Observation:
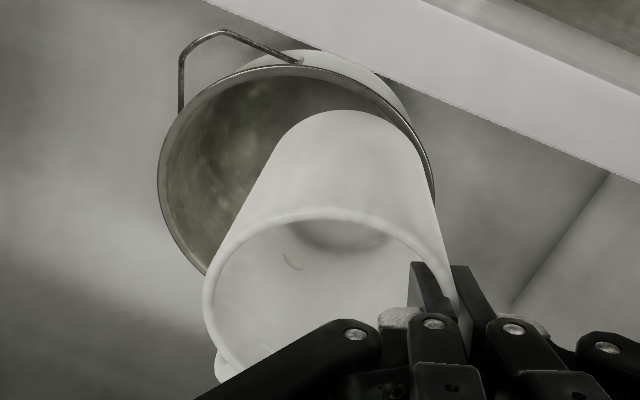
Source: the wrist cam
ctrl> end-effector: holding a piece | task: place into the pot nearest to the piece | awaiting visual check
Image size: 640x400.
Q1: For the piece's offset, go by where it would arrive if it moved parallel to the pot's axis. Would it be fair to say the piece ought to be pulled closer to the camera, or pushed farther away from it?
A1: pushed
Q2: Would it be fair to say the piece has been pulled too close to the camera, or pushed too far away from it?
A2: pulled
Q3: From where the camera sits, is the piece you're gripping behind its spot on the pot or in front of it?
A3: In front
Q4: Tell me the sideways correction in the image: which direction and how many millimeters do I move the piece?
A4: Left, 20 mm
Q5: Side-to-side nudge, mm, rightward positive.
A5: -20 mm
